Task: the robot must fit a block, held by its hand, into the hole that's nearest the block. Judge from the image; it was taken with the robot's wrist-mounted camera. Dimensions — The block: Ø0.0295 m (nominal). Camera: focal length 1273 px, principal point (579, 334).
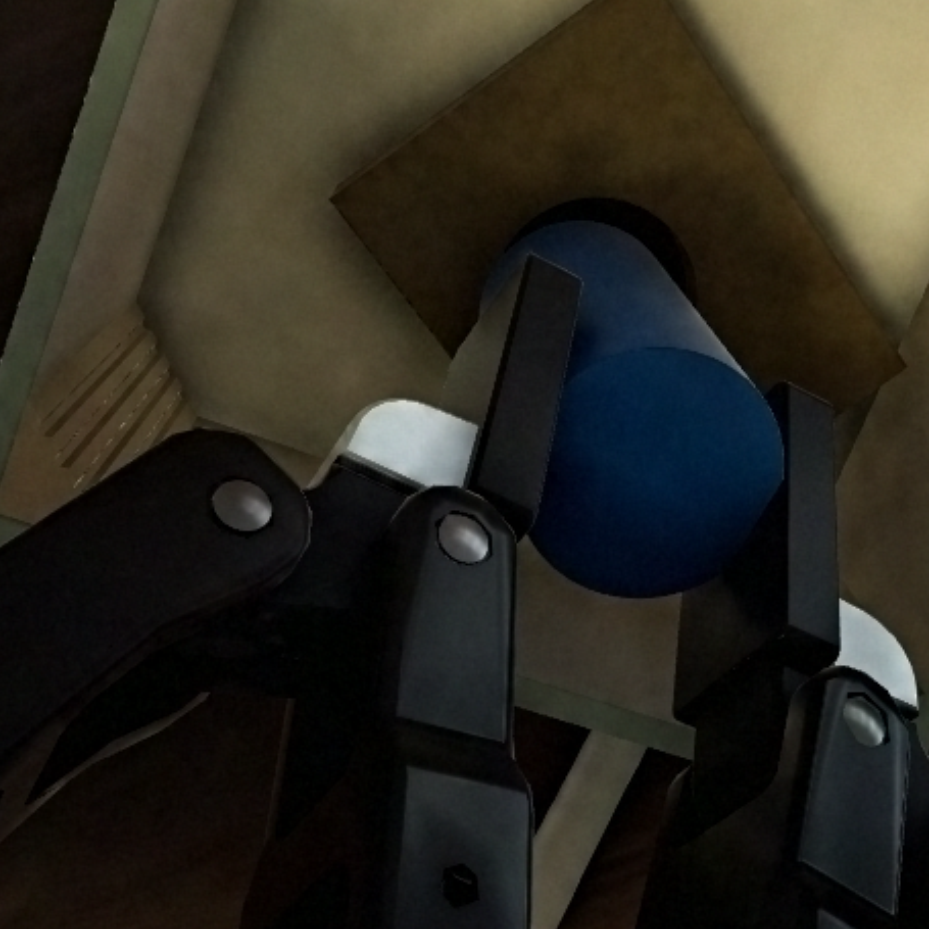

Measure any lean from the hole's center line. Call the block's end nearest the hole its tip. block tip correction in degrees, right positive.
2

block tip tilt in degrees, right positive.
-2

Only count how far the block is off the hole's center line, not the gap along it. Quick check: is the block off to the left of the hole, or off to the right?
It's off to the left.

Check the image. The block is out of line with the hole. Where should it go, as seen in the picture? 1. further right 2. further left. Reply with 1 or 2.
1

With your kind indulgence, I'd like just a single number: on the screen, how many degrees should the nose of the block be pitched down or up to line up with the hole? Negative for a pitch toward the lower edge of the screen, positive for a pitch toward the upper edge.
-4°

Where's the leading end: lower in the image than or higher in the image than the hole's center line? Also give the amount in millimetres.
Lower, 1.3 mm

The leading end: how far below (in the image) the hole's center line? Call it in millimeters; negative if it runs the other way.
1.3
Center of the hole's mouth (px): (594, 300)
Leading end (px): (576, 315)
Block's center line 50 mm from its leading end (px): (636, 444)
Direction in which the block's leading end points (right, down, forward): [-0.14, -0.31, 0.94]
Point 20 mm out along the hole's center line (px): (611, 331)

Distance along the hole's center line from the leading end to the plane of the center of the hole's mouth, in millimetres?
Can't tell exactly from nearly end-on: about 0 to 20 mm. A side view would help.
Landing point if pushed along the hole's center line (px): (573, 309)
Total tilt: 5 degrees
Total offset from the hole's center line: 3.5 mm
